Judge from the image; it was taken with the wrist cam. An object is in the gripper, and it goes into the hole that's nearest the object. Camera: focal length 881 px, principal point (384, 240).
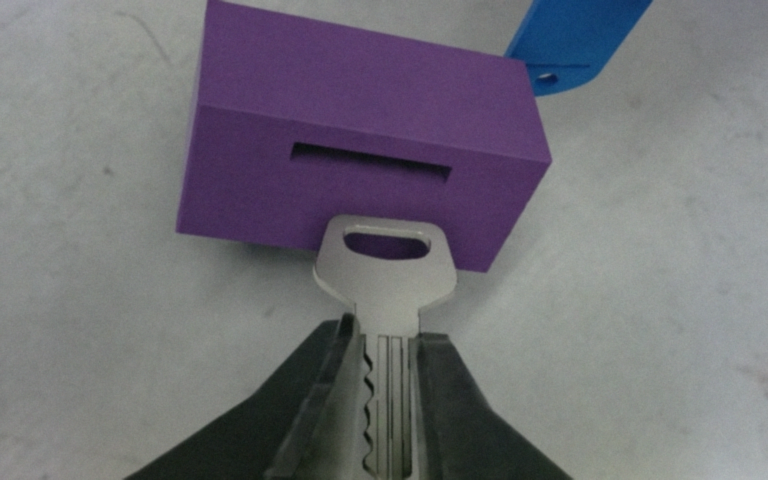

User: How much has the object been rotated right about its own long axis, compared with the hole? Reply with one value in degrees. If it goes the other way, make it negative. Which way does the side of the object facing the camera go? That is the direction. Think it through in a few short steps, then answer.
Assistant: Across its leading end, its midline runs from (330, 214) to (441, 226)
Matched to the hole, that would run from (331, 210) to (439, 230)
So it's rolled about 7° left
Answer: -7
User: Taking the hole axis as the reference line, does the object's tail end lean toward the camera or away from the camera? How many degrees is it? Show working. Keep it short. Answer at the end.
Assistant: If it were straight, the object would be seen about 48° from end-on
It's seen about 50° from end-on
Its tail end leans 50 - 48 = 2° away from the camera, so its leading end points toward the camera
Answer: 2° away
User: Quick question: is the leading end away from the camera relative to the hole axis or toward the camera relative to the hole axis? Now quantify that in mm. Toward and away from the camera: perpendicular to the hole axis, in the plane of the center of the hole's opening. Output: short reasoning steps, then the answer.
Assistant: Leading end at (386, 220), hole at (372, 164)
Gap along the axis ≈ 1.0 mm
Pushed straight in, it lands at (385, 216)
Its miss has a component of 53.5 px away from the camera
Scale that way ≈ 3.9 px/mm
Offset = 53.5 / 3.9 = 13.7 mm
Answer: 13.7 mm away
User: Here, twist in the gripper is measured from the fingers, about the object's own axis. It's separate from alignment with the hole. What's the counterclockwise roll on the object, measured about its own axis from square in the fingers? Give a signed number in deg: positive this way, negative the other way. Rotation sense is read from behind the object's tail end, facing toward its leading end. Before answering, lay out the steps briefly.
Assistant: Across its leading end, its midline runs from (330, 214) to (441, 226)
Square in the fingers, that would run from (330, 221) to (442, 219)
So it's rolled about 11° clockwise
Answer: -11
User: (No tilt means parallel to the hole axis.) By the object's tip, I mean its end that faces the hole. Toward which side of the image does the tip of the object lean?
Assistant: Right
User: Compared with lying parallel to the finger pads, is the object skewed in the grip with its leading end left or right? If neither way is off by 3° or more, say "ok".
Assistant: ok
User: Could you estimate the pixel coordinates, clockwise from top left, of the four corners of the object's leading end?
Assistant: (331, 211), (442, 223), (440, 229), (329, 218)
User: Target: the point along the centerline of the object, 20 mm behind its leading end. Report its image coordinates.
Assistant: (386, 311)
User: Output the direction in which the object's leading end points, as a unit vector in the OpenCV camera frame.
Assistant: [0.00, -0.78, 0.62]
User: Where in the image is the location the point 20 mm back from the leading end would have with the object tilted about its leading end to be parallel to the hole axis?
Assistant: (395, 308)
